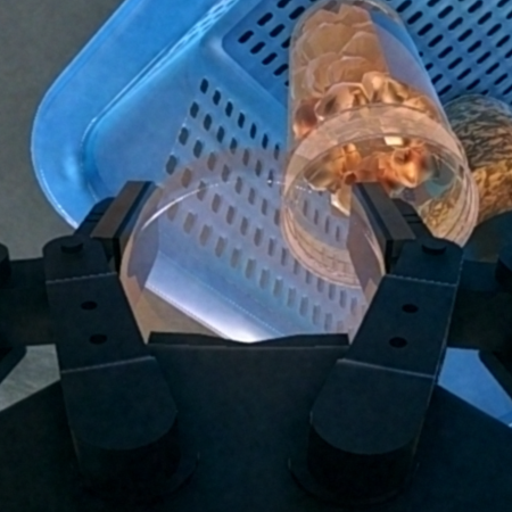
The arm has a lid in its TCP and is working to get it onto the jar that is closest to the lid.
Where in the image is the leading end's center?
(252, 261)

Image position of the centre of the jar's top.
(381, 219)

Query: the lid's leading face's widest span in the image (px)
241 px

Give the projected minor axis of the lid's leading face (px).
208 px

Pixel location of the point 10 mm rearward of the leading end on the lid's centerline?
(252, 285)

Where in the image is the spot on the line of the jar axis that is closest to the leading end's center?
(392, 292)

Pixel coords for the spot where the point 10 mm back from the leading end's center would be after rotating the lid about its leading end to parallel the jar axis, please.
(249, 294)

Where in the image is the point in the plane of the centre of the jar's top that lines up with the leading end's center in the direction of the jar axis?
(259, 189)

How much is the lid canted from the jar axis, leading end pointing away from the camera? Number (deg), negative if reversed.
+14

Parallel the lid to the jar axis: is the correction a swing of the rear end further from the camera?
yes

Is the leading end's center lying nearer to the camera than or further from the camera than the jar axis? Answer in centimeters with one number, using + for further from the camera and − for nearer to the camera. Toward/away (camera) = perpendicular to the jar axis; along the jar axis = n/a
-1.26
